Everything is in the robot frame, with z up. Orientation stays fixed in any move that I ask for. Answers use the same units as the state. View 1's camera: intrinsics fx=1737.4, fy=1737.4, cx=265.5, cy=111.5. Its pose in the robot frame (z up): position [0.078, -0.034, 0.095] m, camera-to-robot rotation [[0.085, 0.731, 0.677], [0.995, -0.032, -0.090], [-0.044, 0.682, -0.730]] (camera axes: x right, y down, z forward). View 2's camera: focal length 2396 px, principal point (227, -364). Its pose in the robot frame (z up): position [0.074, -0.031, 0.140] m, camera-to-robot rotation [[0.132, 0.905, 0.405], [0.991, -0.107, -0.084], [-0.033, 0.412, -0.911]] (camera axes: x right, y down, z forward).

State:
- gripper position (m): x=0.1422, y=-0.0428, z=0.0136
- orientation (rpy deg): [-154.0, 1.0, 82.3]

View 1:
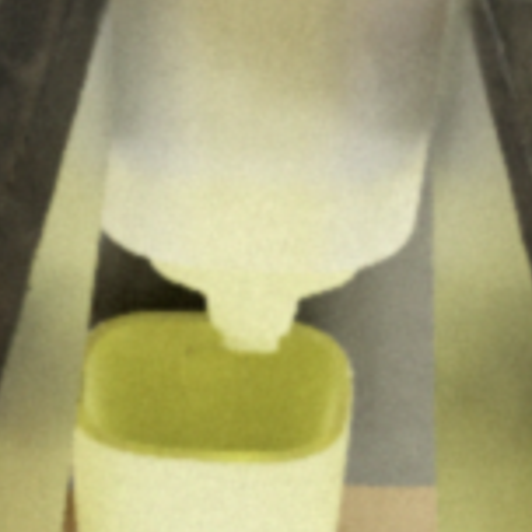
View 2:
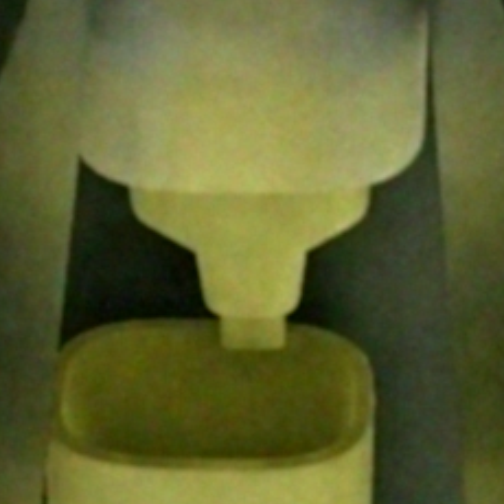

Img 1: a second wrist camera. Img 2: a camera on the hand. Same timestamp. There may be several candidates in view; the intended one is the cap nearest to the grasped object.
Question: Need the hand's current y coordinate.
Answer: -0.0428
